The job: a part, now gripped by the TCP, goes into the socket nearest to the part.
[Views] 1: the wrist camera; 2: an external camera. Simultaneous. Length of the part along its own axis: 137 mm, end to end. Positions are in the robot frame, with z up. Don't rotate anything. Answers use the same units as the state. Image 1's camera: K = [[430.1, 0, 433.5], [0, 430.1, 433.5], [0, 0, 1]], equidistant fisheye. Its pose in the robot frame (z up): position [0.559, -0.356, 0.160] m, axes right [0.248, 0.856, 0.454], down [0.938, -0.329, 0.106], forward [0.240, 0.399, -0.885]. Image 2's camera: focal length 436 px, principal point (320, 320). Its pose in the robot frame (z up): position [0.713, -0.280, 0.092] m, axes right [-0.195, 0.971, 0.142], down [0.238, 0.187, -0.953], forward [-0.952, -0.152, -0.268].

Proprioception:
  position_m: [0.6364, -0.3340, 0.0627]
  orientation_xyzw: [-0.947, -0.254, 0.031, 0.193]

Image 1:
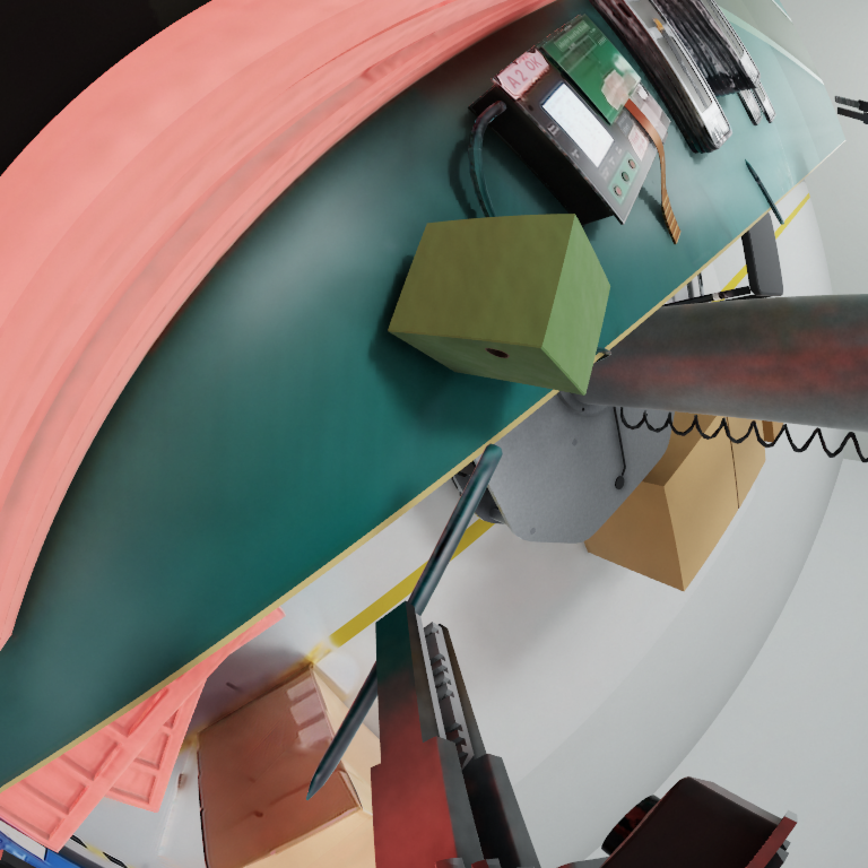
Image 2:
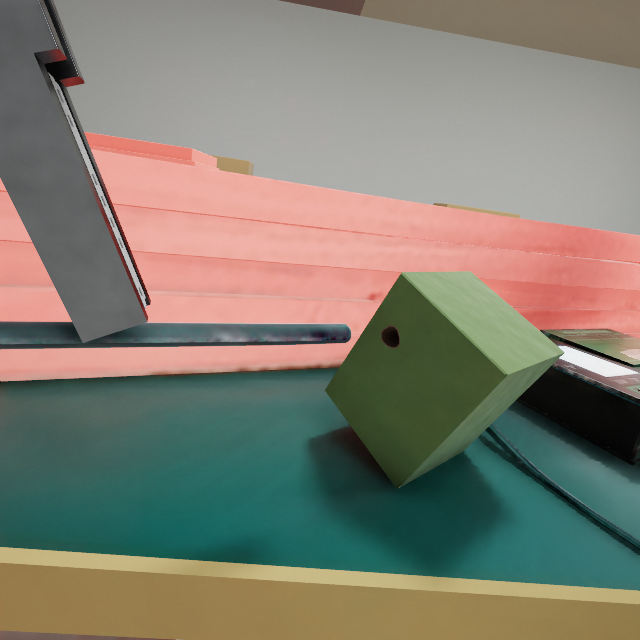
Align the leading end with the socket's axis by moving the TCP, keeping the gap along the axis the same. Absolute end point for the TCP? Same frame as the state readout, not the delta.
[0.6332, -0.3384, 0.0563]
